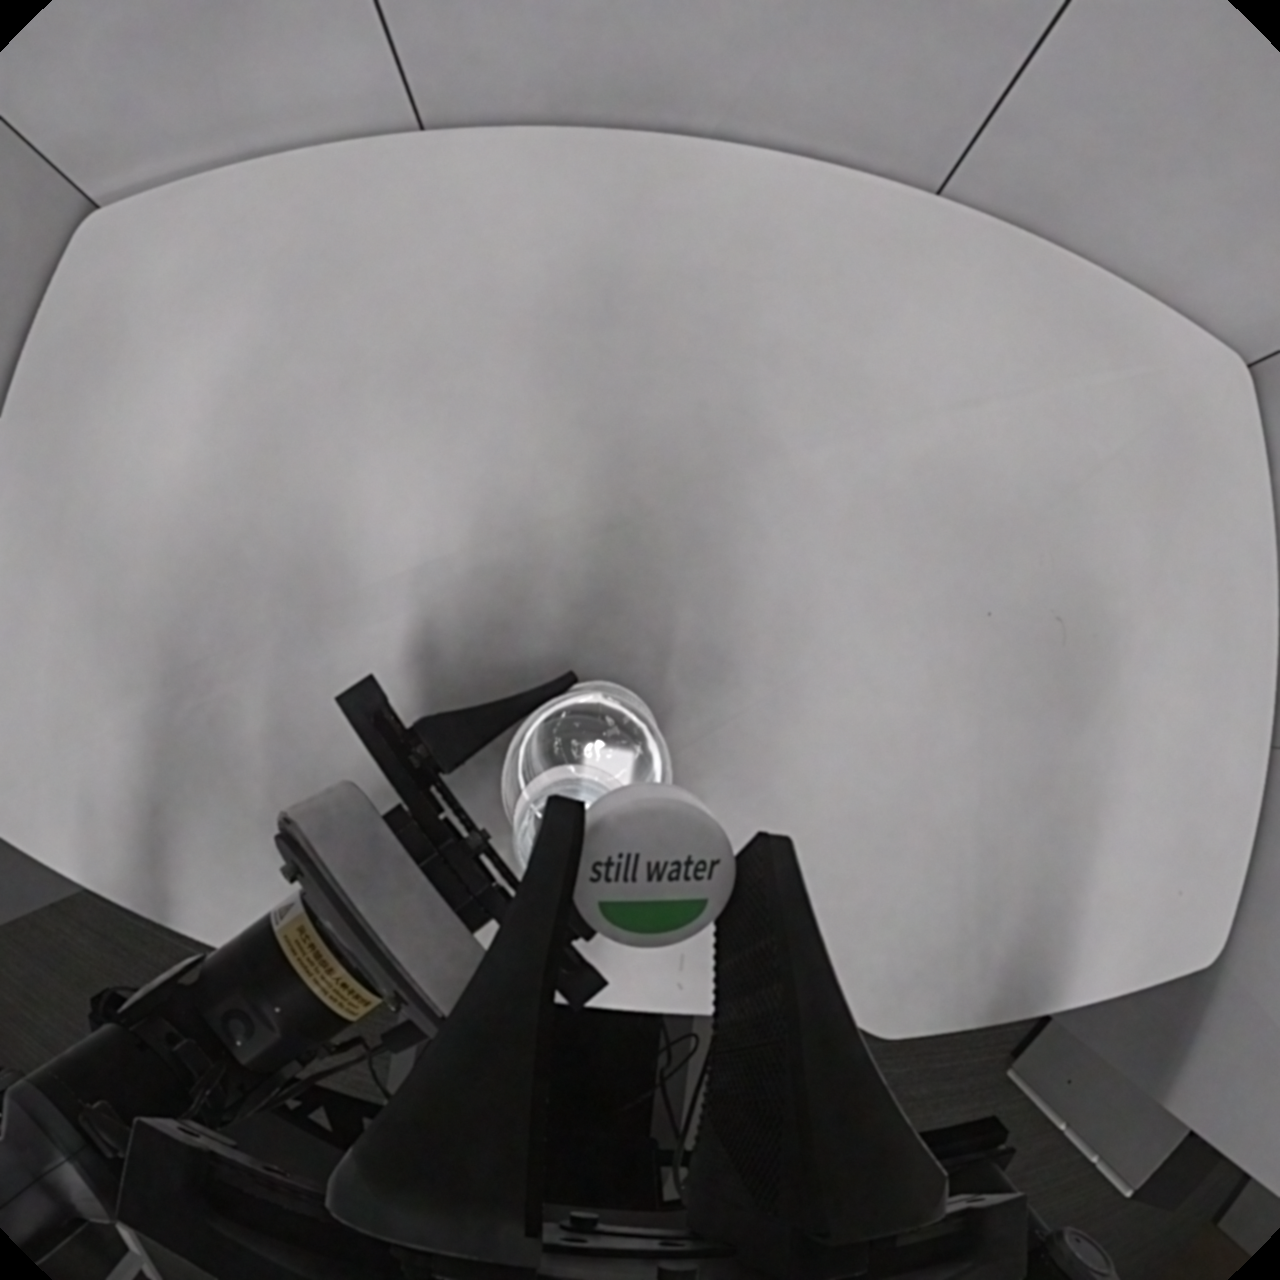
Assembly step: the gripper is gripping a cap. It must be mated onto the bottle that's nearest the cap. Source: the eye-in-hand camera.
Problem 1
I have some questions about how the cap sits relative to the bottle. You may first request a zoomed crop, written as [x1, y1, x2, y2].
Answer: [420, 610, 850, 1040]
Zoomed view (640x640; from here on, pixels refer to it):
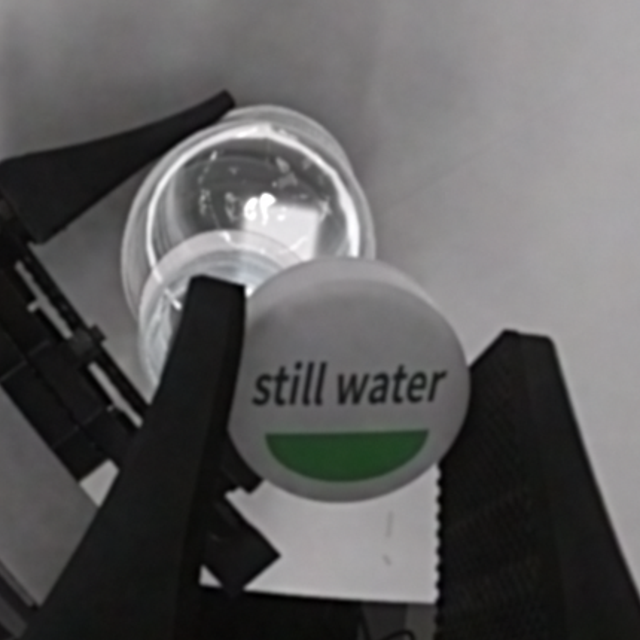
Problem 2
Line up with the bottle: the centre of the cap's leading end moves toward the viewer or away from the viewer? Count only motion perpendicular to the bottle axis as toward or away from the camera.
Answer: away
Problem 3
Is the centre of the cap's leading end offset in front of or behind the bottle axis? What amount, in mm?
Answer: in front, 5 mm
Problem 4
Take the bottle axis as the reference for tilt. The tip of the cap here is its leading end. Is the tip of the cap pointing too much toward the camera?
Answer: Yes
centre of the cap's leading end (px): (336, 365)
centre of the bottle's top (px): (222, 353)
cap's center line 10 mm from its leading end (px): (347, 394)
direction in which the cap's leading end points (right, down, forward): [-0.13, -0.02, 0.99]
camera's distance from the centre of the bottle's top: 13.8 cm
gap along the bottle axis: 15 mm
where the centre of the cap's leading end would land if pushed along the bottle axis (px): (332, 334)
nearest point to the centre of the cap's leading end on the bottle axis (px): (213, 386)
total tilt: 6 degrees
